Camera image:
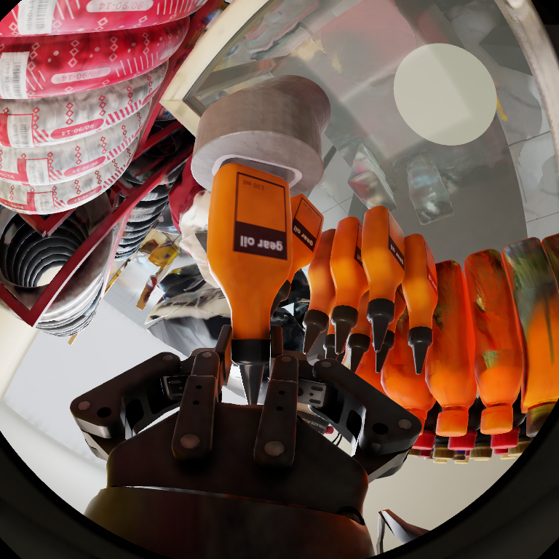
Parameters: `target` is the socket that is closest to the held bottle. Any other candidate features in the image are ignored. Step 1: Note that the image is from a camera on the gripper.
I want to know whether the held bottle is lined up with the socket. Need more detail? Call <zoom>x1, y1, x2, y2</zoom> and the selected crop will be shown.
<zoom>40, 130, 370, 460</zoom>
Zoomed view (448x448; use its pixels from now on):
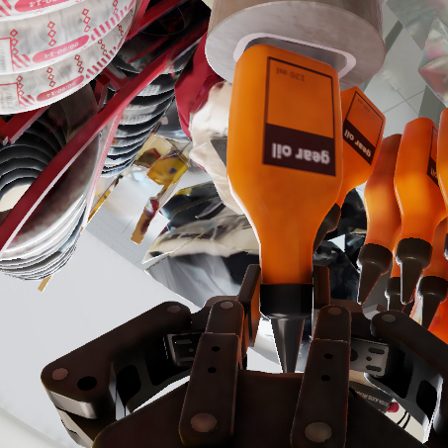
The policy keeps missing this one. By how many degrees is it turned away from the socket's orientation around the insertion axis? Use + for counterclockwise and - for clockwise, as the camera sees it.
-7°
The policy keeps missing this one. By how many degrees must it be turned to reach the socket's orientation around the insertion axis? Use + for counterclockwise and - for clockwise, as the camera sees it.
7°
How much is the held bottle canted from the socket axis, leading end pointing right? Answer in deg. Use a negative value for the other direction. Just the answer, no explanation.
-1
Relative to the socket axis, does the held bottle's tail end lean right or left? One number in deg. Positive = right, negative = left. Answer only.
1
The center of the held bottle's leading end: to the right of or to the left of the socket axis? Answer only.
left
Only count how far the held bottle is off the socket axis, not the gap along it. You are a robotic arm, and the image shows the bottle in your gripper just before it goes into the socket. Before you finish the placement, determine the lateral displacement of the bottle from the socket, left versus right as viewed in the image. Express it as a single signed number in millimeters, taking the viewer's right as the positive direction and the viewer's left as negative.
-3.9 mm
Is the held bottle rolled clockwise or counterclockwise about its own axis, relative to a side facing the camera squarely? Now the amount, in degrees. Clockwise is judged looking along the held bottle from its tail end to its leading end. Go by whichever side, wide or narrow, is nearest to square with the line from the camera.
clockwise, 27 deg
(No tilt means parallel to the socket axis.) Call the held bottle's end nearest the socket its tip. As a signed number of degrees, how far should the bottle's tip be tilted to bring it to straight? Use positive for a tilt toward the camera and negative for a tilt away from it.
+5°
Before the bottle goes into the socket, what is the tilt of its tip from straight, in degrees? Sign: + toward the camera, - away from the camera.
-5°
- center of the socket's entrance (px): (295,59)
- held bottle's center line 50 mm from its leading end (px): (286,148)
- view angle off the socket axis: 58 deg
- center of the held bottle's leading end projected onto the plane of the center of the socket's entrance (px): (288,59)
